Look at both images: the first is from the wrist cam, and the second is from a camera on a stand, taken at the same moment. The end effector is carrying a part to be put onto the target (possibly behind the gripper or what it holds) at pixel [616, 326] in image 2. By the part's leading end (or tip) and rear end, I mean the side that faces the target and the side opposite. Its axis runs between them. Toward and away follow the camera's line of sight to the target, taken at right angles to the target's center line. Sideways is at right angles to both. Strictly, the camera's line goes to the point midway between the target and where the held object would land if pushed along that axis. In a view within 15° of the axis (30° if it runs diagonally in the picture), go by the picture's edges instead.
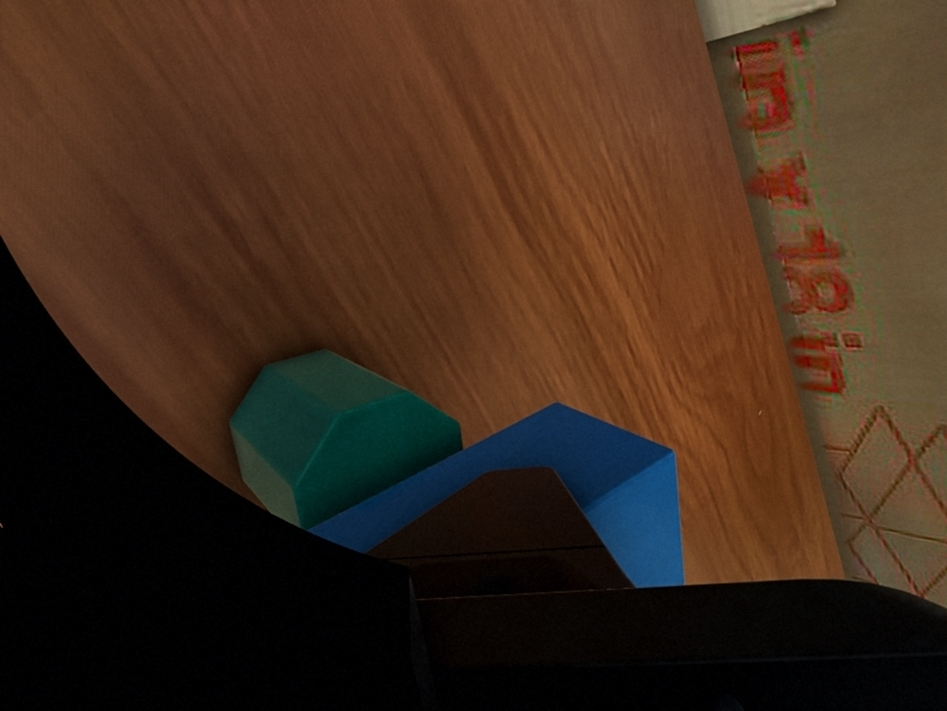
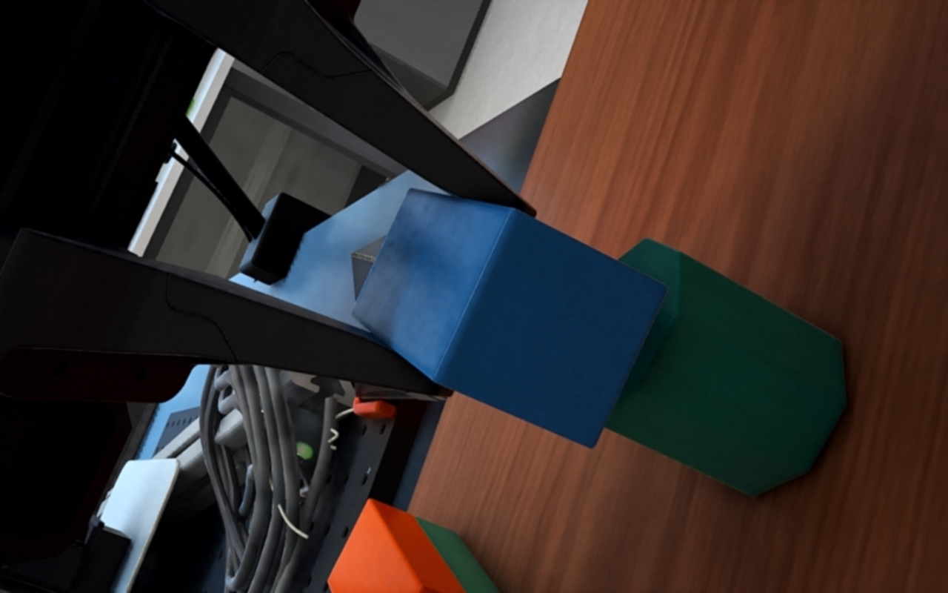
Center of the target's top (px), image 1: (389, 488)
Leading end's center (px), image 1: (444, 531)
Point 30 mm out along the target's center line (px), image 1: (479, 558)
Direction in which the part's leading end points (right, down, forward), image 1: [-0.57, -0.22, 0.79]
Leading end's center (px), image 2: (559, 334)
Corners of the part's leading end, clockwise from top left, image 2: (531, 247), (672, 287), (595, 451), (474, 370)
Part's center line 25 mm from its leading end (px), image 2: (439, 279)
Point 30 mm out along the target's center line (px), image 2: (481, 257)
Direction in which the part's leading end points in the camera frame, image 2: [0.85, 0.40, 0.35]
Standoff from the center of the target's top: 11.5 mm
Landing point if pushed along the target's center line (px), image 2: (610, 360)
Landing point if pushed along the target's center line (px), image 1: (413, 506)
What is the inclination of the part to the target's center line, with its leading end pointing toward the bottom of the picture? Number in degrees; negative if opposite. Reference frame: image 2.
-1
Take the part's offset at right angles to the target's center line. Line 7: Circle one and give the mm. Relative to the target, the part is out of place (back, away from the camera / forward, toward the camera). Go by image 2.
Forward, toward the camera, 3.9 mm
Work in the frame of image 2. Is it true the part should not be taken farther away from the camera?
No
